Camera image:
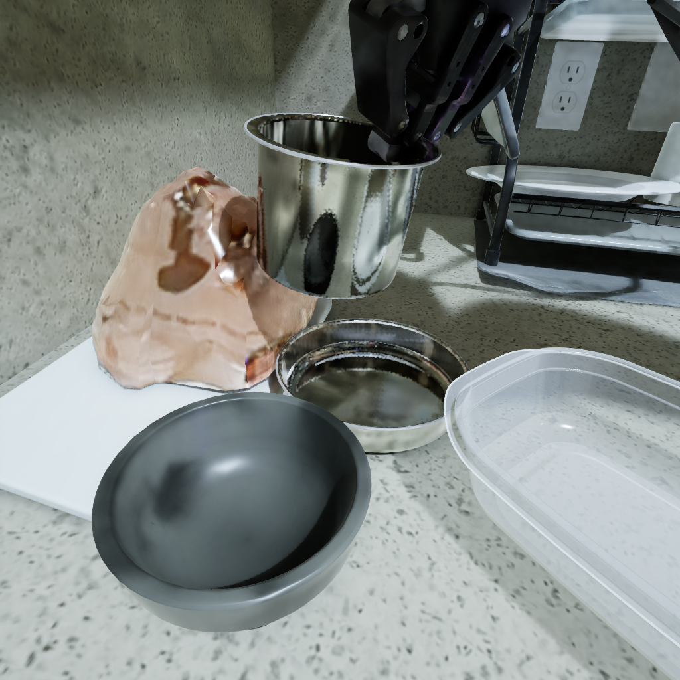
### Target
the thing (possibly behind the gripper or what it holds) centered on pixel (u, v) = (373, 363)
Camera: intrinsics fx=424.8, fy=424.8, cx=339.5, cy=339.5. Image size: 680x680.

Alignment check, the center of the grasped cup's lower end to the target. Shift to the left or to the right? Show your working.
Lower end at (326, 263), target at (373, 363)
Gap along the axis ≈ 69.4 mm
Pushed straight in, it lands at (324, 356)
Its miss has a component of 49.2 px to the left
Scale that way ≈ 1.42 px/mm
Offset = 49.2 / 1.42 = 34.6 mm
Final answer: right
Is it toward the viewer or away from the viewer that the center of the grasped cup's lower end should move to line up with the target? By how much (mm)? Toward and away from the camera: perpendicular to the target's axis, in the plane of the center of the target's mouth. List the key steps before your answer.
Lower end at (326, 263), target at (373, 363)
Gap along the axis ≈ 69.4 mm
Pushed straight in, it lands at (324, 356)
Its miss has a component of 3.3 px away from the viewer
Scale that way ≈ 0.78 px/mm
Offset = 3.3 / 0.78 = 4.2 mm
Final answer: toward, 4.2 mm
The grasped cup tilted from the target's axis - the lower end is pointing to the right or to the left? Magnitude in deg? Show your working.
Lower end at (326, 263)
50 mm back along its center line: (338, 183)
If it were straight, that would be at (329, 179)
The difference has a component of 9.8 px to the right
At about 1.78 px/mm, that's 9.8 / 1.78 = 5.5 mm
Its top leans asin(5.5 / 50) = 6° that way, so its lower end points to the left
Final answer: left, 6 deg
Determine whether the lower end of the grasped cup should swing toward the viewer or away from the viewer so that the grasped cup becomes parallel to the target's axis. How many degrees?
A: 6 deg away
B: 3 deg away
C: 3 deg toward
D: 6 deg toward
D
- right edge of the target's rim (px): (466, 369)
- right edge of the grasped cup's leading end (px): (394, 274)
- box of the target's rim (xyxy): [280, 320, 467, 426]
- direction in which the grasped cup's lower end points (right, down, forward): [-0.15, 0.79, 0.60]
